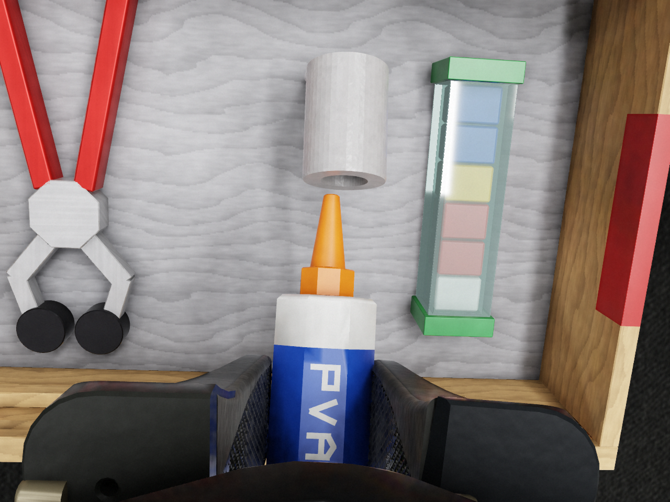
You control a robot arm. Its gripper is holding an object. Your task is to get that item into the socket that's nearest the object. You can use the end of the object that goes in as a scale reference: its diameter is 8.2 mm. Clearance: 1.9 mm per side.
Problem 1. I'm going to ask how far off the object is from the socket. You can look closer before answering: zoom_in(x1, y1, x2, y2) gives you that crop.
zoom_in(260, 160, 450, 350)
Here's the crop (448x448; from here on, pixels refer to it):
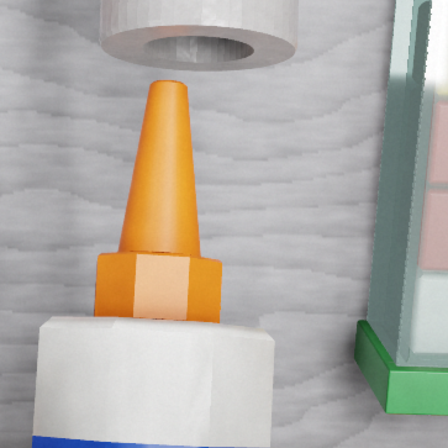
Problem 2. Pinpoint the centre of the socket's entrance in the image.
(198, 49)
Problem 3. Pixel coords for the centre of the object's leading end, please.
(168, 83)
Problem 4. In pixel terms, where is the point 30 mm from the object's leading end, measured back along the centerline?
(153, 362)
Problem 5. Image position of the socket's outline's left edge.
(142, 47)
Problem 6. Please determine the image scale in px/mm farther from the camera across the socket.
2.2
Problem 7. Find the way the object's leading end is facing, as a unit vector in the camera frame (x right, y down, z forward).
[0.05, -0.99, 0.13]
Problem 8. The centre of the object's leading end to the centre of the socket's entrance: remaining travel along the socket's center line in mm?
3.4 mm
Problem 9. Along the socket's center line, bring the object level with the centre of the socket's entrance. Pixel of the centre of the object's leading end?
(169, 52)
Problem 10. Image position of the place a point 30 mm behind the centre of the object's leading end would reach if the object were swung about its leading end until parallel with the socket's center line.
(159, 363)
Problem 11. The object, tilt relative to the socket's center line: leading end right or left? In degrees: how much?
right, 1°
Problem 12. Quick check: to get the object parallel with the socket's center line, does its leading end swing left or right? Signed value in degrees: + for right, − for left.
-1
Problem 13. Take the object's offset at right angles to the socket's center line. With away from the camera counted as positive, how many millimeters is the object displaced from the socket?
1.5 mm
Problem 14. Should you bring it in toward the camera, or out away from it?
In toward the camera
